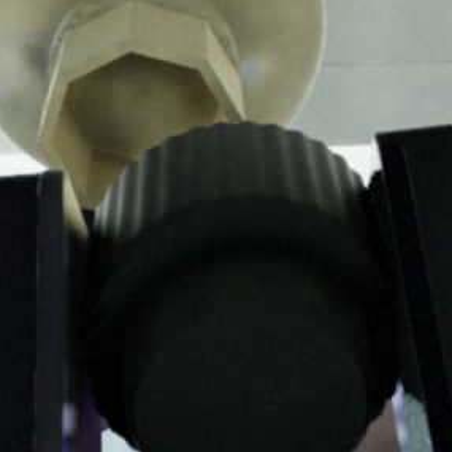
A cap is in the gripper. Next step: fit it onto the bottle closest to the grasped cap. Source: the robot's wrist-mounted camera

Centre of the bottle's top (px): (140, 134)
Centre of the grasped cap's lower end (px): (236, 254)
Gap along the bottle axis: 21.1 mm
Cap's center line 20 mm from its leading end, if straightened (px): (249, 410)
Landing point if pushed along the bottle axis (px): (227, 138)
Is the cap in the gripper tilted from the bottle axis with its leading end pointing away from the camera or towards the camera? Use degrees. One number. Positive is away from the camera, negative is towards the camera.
2
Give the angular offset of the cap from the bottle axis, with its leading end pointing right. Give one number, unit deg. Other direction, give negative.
0
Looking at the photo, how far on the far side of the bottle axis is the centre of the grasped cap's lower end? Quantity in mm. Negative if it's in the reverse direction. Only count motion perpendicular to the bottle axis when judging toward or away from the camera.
0.8
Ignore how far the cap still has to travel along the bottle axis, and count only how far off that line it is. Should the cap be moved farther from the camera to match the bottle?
No
